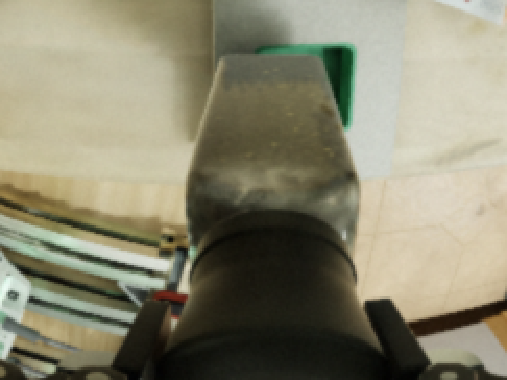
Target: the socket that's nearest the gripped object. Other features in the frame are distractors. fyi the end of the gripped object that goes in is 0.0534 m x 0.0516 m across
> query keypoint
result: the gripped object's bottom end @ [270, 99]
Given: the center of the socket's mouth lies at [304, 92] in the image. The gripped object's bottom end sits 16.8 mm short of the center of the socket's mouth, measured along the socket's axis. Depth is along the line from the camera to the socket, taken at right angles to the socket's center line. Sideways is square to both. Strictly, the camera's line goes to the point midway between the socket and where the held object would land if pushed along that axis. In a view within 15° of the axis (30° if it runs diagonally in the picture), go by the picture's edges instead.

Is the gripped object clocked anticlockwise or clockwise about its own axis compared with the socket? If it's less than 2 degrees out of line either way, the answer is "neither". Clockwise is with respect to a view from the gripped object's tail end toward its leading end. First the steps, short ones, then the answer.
Across its leading end, its midline runs from [220, 98] to [320, 99]
Matched to the socket, that would run from [220, 98] to [320, 99]
So it's rolled about 0°
So: neither

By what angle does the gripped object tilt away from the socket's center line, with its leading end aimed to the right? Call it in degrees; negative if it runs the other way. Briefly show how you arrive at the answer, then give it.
Leading end at [270, 99]
50 mm back along its center line: [271, 146]
If it were straight, that would be at [287, 144]
The difference has a component of 15.4 px to the left
At about 2.34 px/mm, that's 15.4 / 2.34 = 6.6 mm
Its tail end leans asin(6.6 / 50) = 8° that way, so its leading end points to the right
So: 8

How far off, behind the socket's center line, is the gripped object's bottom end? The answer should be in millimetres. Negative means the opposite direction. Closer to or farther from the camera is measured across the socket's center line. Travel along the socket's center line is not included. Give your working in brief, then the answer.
Leading end at [270, 99], socket at [304, 92]
Gap along the axis ≈ 16.8 mm
Pushed straight in, it lands at [266, 87]
Its miss has a component of 19.4 px toward the viewer
Scale that way ≈ 1.63 px/mm
Offset = 19.4 / 1.63 = 11.9 mm
So: -11.9
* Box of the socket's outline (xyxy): [256, 45, 353, 135]
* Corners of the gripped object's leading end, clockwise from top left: [219, 53], [322, 54], [318, 141], [221, 140]
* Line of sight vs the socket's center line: 25 degrees
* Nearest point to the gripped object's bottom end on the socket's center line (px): [311, 103]
